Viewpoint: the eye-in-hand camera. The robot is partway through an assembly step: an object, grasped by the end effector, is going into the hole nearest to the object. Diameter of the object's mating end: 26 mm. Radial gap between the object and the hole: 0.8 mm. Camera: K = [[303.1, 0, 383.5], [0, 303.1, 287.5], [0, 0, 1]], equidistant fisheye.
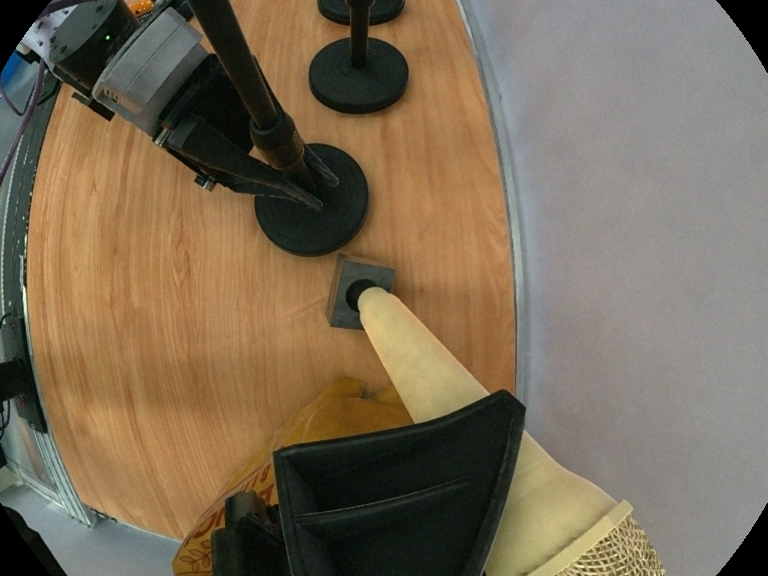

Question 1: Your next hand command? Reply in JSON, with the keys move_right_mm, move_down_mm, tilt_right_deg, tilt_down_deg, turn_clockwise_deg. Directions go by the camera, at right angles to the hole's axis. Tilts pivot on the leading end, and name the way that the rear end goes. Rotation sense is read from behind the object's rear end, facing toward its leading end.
{"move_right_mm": -7.1, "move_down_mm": -4.2, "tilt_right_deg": 1, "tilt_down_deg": -2, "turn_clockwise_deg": 0}

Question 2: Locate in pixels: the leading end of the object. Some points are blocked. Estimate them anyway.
[373, 301]

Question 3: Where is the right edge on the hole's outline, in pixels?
[380, 293]

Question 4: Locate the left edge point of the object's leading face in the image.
[357, 303]

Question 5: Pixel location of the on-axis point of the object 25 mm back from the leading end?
[383, 315]

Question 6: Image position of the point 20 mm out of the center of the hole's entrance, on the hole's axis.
[370, 305]

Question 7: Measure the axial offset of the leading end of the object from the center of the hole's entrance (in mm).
4

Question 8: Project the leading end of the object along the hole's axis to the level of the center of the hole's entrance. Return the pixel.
[371, 299]

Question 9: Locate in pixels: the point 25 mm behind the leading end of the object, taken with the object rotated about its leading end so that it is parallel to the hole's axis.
[383, 314]

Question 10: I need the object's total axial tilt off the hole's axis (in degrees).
2
